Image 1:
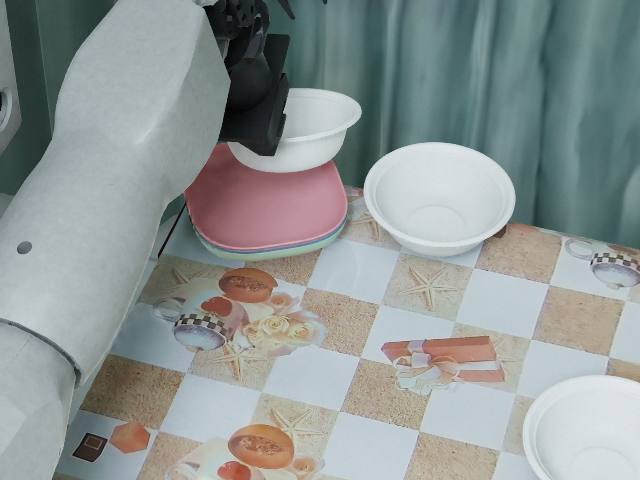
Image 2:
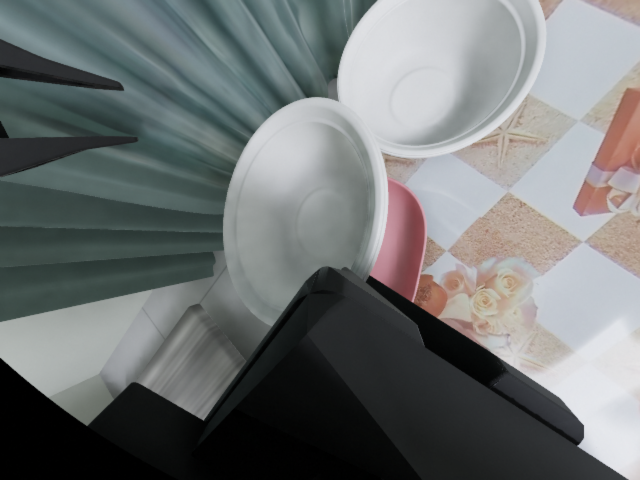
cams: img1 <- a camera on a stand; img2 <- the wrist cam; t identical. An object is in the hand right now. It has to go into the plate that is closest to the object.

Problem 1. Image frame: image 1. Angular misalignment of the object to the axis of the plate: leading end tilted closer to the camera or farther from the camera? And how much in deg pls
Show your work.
Leading end at [287, 158]
30 mm back along its center line: [285, 127]
If it were straight, that would be at [287, 133]
The difference has a component of 7.9 px farther from the camera
At about 0.73 px/mm, that's 7.9 / 0.73 = 10.8 mm
Its back end leans asin(10.8 / 30) = 21° that way, so its leading end points closer to the camera
Answer: Closer, 21°
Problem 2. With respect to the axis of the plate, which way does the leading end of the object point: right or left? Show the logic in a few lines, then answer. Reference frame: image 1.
Leading end at [287, 158]
30 mm back along its center line: [285, 127]
If it were straight, that would be at [287, 133]
The difference has a component of 2.3 px left
At about 1.12 px/mm, that's 2.3 / 1.12 = 2.1 mm
Its back end leans asin(2.1 / 30) = 4° that way, so its leading end points right
Answer: Right
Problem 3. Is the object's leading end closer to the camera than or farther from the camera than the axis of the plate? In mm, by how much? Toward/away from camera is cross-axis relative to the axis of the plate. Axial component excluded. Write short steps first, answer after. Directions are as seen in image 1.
Image 1: leading end at [287, 158], plate at [264, 189]
Image 2: leading end at [322, 223], plate at [334, 251]
Let g be the gap along the axis, d the offset away from image 1's camera, and s the offset to the right in image 1
s ≈ 20.8 mm
In image 1 it looks 28.4 mm out along the axis: 0.73 g + 0.68 d - 0.01 s = 28.4
In image 2 it looks -23.2 mm across the axis (down is positive): -0.61 d - 0.79 s = -23.2
Solving: g = 28.9 mm, d = 11.1 mm
Answer: Farther, 11.1 mm
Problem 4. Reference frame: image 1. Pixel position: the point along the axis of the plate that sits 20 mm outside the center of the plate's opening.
[264, 173]
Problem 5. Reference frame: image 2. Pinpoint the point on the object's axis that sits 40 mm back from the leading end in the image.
[281, 215]
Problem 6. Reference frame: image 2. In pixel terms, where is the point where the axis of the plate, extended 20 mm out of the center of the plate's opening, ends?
[327, 253]
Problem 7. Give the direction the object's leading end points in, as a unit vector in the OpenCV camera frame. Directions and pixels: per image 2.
[0.64, 0.07, 0.77]
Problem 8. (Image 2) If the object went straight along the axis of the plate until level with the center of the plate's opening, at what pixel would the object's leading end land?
[332, 225]
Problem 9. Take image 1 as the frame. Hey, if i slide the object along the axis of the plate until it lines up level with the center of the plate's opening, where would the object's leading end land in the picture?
[286, 181]
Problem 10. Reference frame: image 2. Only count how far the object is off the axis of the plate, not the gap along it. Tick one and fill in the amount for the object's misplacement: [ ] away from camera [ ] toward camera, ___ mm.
Away from camera, 1.5 mm
